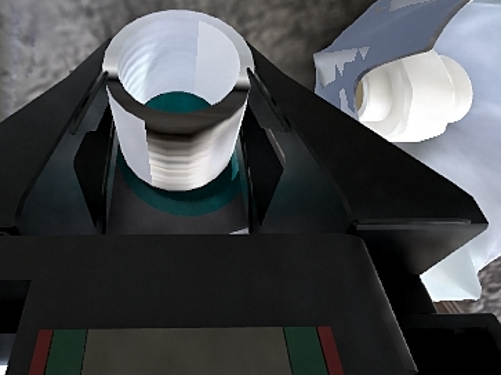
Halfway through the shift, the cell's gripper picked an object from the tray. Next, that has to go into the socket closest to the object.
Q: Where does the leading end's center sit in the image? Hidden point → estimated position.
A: (177, 130)

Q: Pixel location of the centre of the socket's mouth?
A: (185, 138)

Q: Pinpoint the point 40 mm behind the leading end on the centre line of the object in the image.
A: (178, 63)

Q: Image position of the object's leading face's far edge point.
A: (184, 83)

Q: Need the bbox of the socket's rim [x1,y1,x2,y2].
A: [126, 90, 243, 201]

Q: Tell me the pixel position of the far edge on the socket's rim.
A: (192, 91)

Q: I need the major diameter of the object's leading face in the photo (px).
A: 116 px

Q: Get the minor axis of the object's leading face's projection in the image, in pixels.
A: 107 px

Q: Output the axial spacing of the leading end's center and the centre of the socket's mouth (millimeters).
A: 7 mm

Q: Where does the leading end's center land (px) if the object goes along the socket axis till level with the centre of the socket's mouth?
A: (176, 138)

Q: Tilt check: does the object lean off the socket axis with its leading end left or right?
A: Right

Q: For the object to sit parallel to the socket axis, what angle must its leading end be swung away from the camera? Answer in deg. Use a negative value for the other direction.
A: 0

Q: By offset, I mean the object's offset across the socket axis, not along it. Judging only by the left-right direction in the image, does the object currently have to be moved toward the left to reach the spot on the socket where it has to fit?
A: No

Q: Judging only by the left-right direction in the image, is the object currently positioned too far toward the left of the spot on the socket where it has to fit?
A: Yes
